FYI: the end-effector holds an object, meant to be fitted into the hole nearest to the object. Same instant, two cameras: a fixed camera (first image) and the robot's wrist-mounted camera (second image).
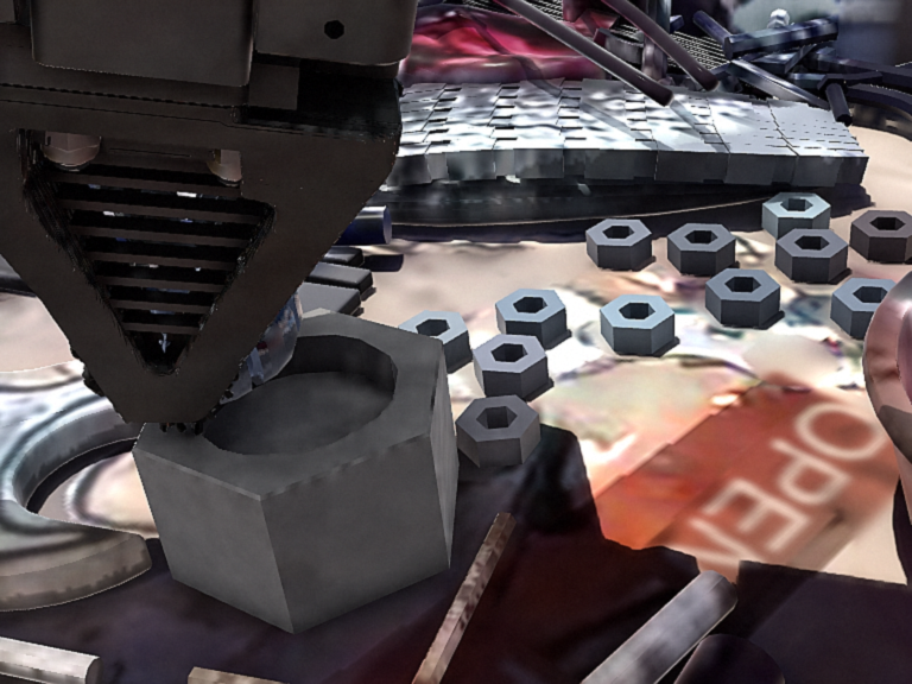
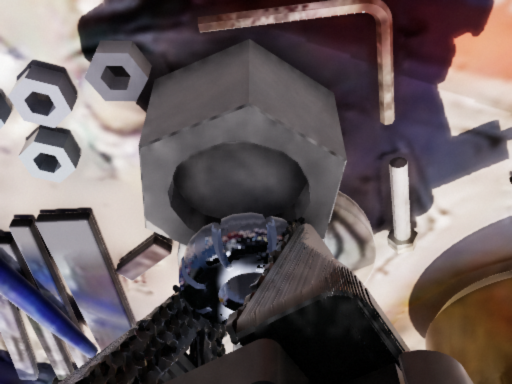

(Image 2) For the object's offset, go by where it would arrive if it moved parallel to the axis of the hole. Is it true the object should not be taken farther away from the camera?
Yes
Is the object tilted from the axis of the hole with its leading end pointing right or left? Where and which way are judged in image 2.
left
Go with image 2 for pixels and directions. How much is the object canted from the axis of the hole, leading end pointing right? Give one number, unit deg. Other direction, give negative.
-6
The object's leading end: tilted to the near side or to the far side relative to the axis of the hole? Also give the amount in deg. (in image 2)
far side, 3°
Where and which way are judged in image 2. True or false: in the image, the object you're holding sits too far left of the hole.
False
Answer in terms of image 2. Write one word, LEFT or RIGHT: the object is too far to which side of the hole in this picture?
RIGHT
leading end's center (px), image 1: x=208, y=354
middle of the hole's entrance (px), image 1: x=293, y=390
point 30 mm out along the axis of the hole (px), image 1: x=263, y=253
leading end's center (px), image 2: x=245, y=253
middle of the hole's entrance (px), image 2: x=239, y=197
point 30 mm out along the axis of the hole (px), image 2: x=237, y=282
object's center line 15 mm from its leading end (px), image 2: x=250, y=292
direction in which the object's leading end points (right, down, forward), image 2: [-0.11, -0.65, 0.75]
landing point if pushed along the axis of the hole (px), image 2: x=245, y=240
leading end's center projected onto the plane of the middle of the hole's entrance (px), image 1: x=213, y=375
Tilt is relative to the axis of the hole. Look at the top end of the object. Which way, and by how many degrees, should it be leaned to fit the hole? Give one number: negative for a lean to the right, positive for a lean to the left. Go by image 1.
-2°
